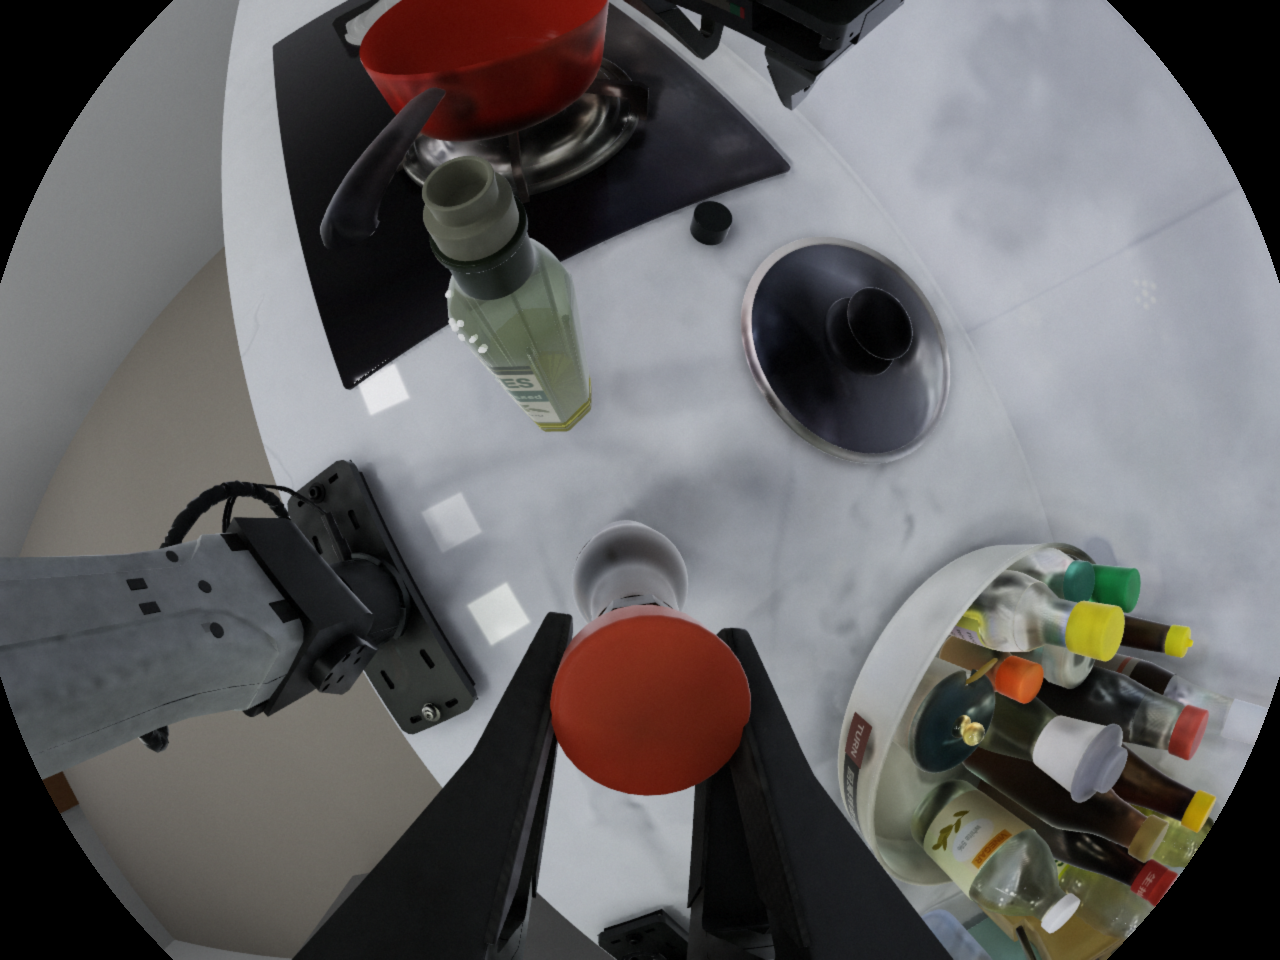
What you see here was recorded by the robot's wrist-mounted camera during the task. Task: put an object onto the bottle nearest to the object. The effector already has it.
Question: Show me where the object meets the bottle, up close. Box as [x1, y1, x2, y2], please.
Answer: [450, 510, 740, 800]
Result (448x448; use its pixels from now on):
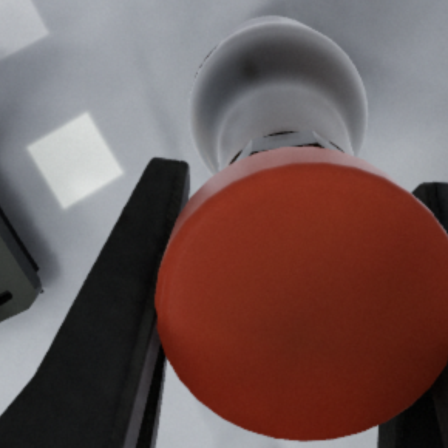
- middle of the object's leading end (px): (300, 272)
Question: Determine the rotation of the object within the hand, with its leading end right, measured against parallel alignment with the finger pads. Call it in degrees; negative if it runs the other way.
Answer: -1
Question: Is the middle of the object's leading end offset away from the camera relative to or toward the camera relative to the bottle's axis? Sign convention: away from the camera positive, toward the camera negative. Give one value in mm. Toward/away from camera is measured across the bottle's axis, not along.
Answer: -2.6
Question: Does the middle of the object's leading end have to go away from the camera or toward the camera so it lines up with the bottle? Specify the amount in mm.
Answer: 2.6 mm away
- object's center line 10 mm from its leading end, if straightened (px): (306, 308)
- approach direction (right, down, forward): [-0.05, 0.06, 1.00]
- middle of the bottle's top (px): (295, 221)
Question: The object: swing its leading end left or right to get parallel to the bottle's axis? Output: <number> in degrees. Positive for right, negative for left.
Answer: +3
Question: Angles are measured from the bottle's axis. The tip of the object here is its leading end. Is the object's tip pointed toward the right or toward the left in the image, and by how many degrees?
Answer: Toward the left, 3°
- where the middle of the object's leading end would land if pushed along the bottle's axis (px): (290, 205)
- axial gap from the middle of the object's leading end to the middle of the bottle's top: 27.1 mm
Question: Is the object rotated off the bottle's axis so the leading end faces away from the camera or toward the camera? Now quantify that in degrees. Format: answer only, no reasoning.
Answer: 3° away
